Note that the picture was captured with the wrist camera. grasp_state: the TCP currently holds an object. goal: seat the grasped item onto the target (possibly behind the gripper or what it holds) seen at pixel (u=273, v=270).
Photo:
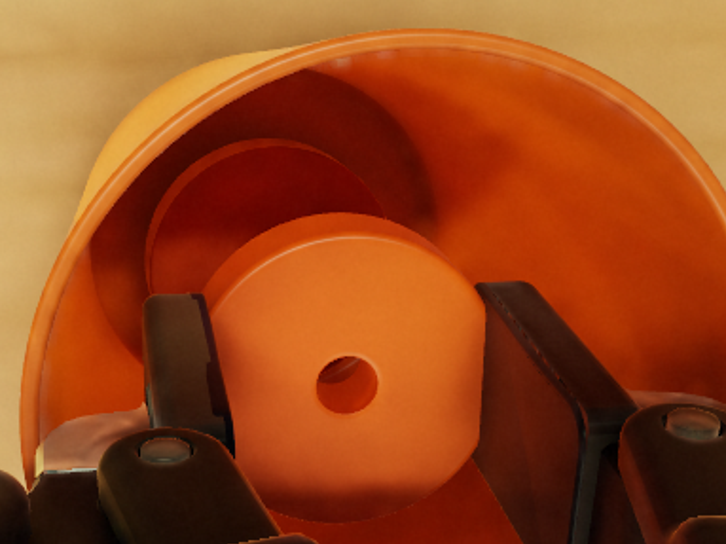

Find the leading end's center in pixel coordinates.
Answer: (330, 355)
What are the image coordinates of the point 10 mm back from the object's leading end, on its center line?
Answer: (345, 384)
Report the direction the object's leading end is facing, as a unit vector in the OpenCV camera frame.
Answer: [-0.04, -0.32, 0.95]
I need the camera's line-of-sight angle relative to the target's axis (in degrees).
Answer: 17 degrees
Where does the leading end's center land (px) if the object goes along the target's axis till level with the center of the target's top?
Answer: (276, 281)
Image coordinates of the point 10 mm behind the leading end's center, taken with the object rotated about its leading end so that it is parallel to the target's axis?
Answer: (348, 380)
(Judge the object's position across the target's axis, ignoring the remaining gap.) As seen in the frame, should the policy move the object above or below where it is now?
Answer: Above
